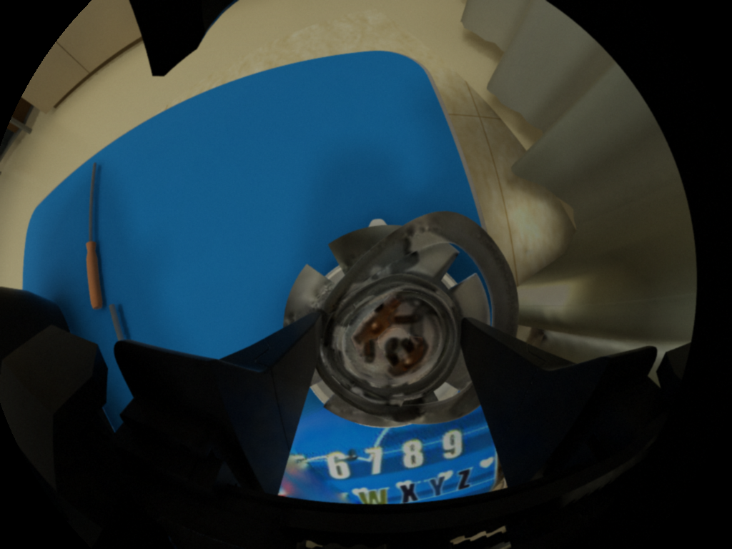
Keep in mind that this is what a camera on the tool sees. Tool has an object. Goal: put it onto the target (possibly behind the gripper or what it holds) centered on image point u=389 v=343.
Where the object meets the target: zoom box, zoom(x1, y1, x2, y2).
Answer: zoom(180, 100, 590, 510)
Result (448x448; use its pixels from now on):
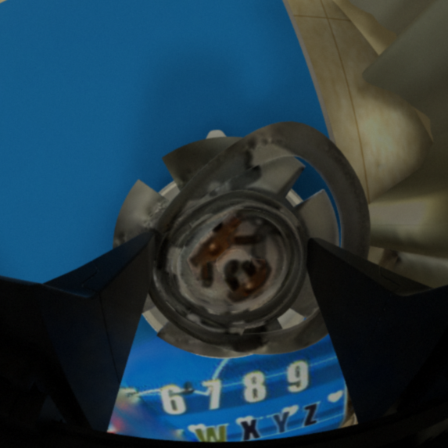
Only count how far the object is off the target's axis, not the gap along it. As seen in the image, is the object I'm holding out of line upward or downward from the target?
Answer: upward
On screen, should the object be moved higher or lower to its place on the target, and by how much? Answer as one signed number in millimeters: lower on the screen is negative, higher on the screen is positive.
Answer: -9.0 mm
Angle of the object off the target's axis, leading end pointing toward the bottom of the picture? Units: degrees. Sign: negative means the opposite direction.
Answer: -7
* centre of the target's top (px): [228, 266]
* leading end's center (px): [229, 255]
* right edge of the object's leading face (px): [337, 251]
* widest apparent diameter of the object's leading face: 224 px
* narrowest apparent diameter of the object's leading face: 215 px
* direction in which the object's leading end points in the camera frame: [-0.01, -0.02, 1.00]
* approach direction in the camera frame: [0.00, 0.11, 0.99]
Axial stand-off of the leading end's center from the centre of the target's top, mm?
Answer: Can't tell exactly from nearly end-on: roughly 14 to 30 mm. A look from the side would help.
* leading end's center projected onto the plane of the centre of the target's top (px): [224, 249]
